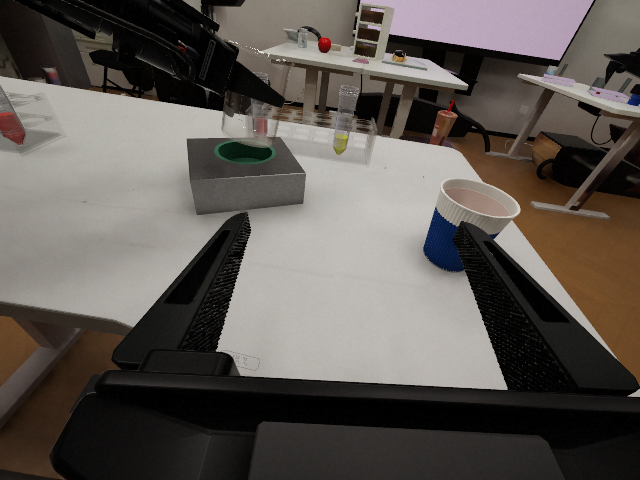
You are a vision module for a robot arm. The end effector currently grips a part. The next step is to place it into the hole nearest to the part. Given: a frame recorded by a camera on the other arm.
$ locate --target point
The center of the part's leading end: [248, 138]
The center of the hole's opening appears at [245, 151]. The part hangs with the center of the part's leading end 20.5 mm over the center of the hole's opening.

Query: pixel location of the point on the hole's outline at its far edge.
[245, 141]

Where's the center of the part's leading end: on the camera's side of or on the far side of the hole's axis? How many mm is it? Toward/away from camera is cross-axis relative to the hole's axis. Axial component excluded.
Unclear from this view: somewhere between 16 mm to the camera's side and 1 mm to the camera's side. A closer look or another angle would help.

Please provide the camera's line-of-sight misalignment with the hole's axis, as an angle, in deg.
67°

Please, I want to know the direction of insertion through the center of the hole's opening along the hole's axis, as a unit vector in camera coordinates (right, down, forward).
[-0.12, 0.76, 0.63]

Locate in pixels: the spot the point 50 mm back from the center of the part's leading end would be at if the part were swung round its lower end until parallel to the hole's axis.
[246, 97]

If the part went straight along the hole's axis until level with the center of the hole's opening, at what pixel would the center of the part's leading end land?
[248, 153]

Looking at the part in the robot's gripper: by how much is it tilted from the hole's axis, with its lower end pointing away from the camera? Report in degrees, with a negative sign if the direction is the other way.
-4

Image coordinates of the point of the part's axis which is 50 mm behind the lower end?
[254, 98]

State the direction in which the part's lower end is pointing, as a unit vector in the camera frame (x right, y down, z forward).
[-0.30, 0.80, 0.52]

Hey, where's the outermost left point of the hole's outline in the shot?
[217, 150]

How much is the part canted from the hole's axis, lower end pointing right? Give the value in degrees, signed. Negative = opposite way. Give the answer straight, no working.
-12

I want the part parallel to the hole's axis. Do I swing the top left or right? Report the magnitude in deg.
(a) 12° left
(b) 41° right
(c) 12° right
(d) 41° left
a
